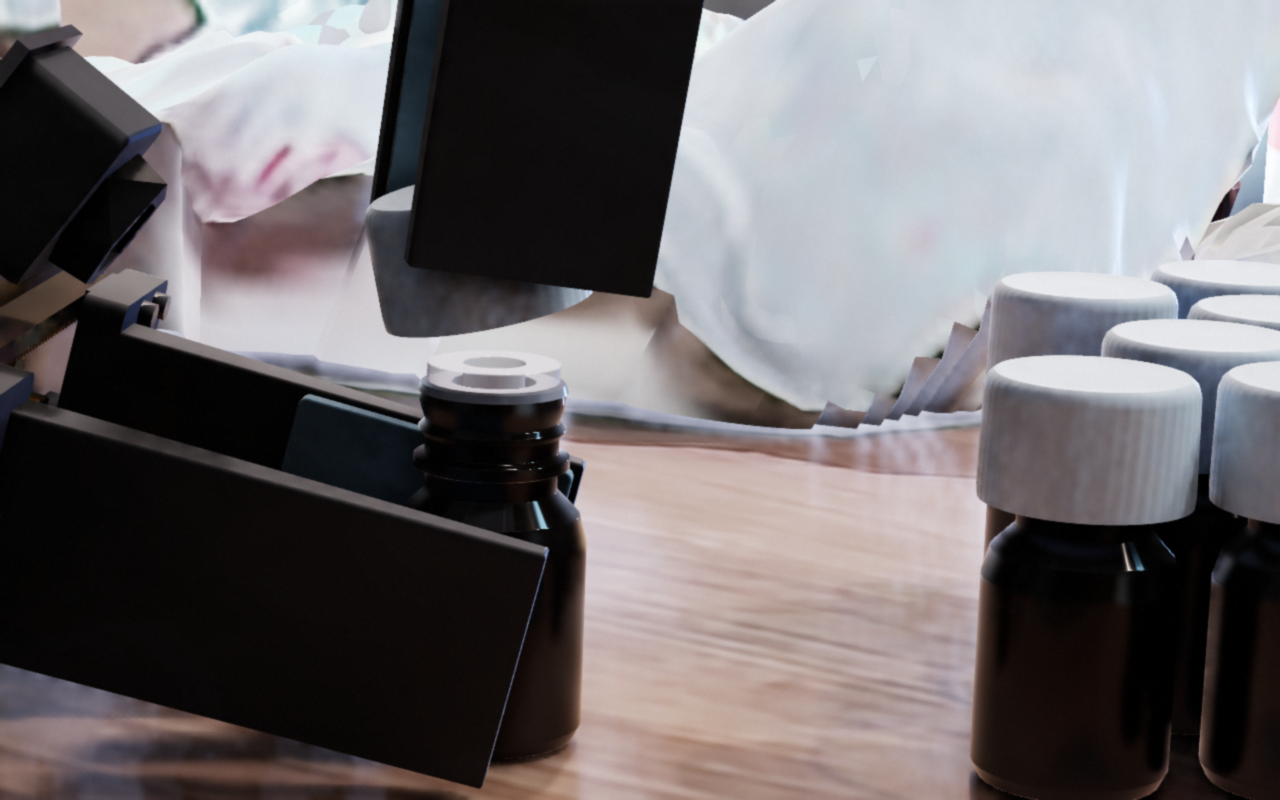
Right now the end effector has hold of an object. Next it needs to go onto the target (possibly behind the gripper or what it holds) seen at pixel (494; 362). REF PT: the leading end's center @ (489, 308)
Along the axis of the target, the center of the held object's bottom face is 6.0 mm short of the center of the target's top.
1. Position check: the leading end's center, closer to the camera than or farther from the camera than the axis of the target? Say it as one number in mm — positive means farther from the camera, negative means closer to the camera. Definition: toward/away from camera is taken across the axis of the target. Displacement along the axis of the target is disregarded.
4.9
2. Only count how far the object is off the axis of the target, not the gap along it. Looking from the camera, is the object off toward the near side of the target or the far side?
Far side
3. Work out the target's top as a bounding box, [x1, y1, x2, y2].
[427, 349, 561, 375]
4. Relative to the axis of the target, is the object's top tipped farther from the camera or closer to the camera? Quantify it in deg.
closer, 1°
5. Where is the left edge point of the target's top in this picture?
(426, 360)
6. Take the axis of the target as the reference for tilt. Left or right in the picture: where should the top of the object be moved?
Right
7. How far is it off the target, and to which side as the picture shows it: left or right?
0.8 mm to the left
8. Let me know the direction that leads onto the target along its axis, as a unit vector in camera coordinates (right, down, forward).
[-0.04, 0.98, 0.19]
